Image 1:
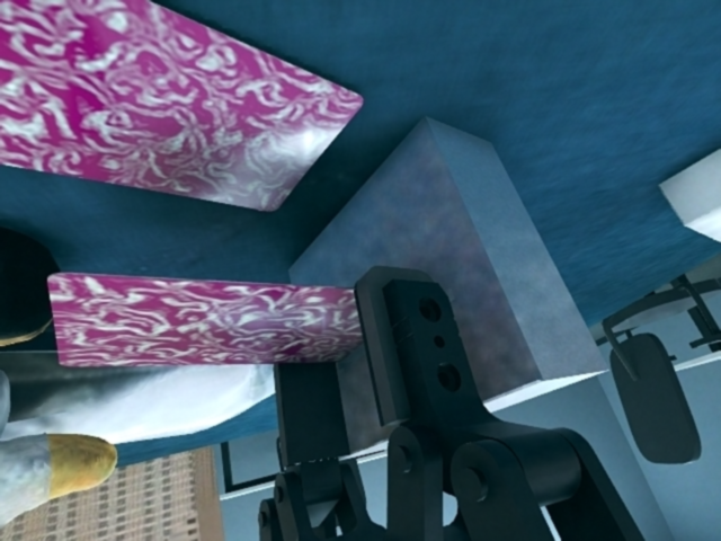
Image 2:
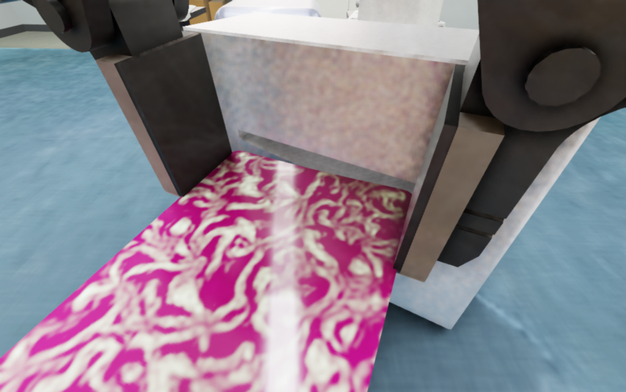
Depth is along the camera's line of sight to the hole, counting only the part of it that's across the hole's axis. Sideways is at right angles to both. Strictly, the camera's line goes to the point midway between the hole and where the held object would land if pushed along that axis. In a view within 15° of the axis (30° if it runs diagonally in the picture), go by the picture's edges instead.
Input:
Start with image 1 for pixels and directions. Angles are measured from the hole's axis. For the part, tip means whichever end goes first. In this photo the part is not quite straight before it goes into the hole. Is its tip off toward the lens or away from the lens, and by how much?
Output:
Toward the lens, 6.6°
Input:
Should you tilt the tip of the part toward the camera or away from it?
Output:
away
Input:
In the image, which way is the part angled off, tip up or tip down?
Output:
Tip down
